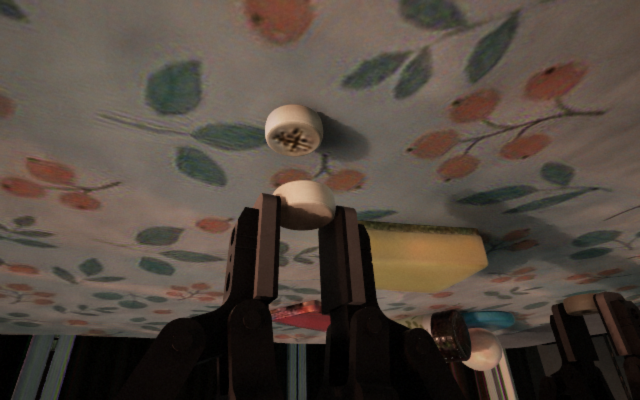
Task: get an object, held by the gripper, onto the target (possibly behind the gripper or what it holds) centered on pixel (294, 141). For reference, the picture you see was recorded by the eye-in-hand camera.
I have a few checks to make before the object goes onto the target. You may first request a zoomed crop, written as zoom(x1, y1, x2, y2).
zoom(230, 100, 370, 240)
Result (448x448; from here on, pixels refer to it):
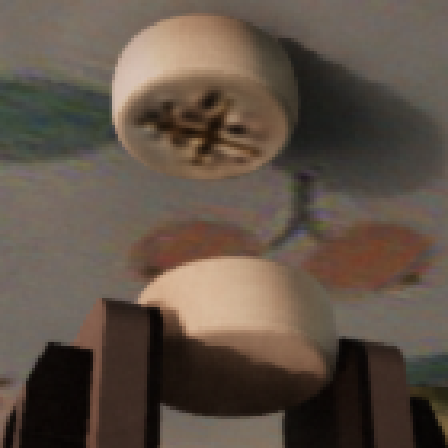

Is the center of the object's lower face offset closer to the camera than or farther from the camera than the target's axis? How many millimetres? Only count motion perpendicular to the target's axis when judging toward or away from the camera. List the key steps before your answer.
Leading end at (233, 305), target at (205, 131)
Gap along the axis ≈ 25.7 mm
Pushed straight on, it lands at (231, 139)
Its miss has a component of 8.0 px farther from the camera
Scale that way ≈ 4.75 px/mm
Offset = 8.0 / 4.75 = 1.7 mm
So: 1.7 mm farther

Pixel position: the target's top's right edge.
(296, 131)

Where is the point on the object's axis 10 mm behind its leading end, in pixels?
(235, 377)

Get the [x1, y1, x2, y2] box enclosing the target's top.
[114, 70, 295, 184]

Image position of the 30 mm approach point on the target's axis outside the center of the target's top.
(205, 329)

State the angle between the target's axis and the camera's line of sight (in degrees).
51

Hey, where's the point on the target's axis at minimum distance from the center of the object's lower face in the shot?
(205, 298)

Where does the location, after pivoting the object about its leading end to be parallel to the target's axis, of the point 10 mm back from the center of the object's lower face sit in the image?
(234, 378)
